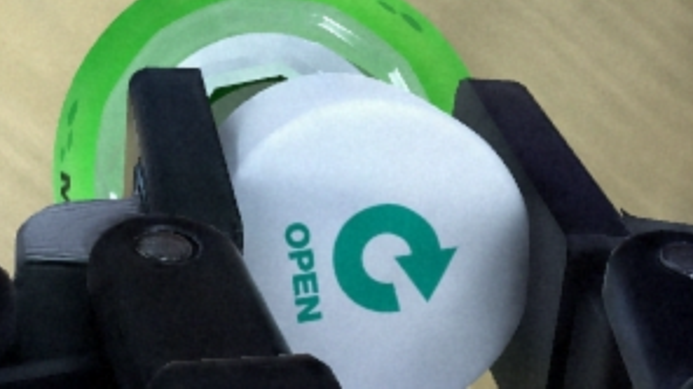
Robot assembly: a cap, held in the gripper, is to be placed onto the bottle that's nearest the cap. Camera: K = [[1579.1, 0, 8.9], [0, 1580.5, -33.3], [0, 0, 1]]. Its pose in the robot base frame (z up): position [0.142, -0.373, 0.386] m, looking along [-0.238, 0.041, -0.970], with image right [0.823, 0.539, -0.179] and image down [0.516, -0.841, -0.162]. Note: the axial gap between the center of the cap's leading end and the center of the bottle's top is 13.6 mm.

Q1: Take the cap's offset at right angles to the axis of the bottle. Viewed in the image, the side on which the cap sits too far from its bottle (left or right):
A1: Right

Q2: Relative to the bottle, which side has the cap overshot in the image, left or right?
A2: Right

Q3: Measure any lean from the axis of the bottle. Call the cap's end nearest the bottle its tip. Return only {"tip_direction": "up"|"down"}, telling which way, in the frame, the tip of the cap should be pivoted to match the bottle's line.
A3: {"tip_direction": "down"}

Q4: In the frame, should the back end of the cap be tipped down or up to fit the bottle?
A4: up

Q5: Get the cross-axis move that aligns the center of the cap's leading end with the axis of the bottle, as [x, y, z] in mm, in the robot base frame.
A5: [-9.6, 1.8, 0.0]

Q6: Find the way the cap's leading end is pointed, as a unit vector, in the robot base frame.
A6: [-0.25, 0.07, -0.97]

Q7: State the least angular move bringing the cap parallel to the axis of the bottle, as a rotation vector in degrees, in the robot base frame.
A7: [-4, -14, 0]

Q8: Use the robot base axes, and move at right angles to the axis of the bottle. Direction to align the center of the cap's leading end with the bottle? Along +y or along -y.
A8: +y

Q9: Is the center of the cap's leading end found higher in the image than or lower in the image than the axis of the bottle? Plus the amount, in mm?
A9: Lower, 6.7 mm

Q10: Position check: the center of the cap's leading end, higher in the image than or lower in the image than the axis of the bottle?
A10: Lower

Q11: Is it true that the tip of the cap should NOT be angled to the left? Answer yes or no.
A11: yes

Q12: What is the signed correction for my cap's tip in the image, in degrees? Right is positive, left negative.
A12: 10°
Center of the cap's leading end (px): (330, 215)
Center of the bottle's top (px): (262, 156)
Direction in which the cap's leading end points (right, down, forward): [0.01, -0.03, 1.00]
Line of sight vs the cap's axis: 15 deg
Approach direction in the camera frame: [0.18, 0.16, 0.97]
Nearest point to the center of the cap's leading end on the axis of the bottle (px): (259, 150)
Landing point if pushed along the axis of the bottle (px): (328, 216)
